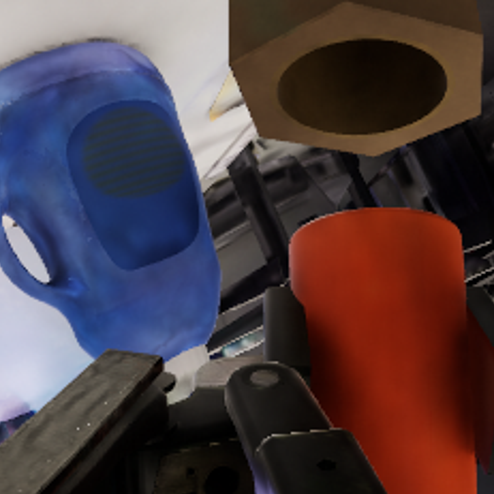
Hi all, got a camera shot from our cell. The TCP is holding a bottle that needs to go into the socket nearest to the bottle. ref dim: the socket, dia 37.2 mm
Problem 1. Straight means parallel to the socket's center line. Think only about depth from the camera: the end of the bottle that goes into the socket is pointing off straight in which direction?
Toward the camera

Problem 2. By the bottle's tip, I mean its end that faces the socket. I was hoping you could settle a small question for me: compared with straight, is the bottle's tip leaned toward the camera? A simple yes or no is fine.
Yes

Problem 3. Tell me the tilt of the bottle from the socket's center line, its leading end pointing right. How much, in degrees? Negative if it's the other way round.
1

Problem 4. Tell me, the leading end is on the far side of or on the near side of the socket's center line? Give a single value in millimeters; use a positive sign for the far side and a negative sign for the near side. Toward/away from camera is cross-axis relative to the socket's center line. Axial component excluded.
2.3
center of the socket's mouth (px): (362, 90)
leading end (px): (375, 236)
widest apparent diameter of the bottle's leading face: 171 px
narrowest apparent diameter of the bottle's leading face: 58 px
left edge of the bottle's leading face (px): (289, 241)
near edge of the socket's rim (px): (357, 39)
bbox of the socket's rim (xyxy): [276, 38, 447, 135]
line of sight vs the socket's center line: 56 degrees
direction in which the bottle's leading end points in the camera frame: [0.01, -0.96, 0.28]
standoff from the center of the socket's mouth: 33.6 mm
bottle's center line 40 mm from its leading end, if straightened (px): (385, 433)
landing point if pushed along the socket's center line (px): (363, 96)
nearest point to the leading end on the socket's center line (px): (374, 231)
